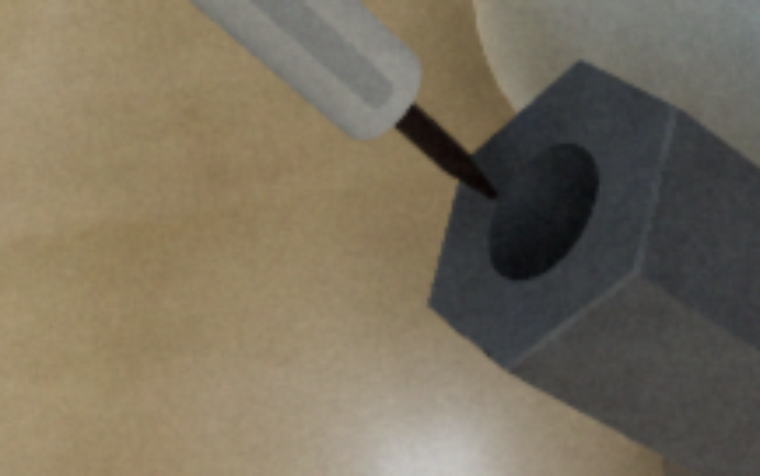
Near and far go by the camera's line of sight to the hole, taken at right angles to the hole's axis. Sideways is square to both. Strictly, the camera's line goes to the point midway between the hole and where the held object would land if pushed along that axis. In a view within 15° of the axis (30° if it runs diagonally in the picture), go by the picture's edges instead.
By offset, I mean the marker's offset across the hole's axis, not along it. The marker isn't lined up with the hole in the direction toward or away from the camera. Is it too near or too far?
Too far

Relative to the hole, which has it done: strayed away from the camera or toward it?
away

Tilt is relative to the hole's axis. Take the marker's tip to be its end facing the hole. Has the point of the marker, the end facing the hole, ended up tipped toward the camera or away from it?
Away from it

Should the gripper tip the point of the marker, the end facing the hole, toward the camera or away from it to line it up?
Toward the camera

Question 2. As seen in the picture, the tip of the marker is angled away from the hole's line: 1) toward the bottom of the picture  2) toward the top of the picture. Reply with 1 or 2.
1

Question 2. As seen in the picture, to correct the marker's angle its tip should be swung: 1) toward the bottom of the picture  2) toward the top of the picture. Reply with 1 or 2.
2
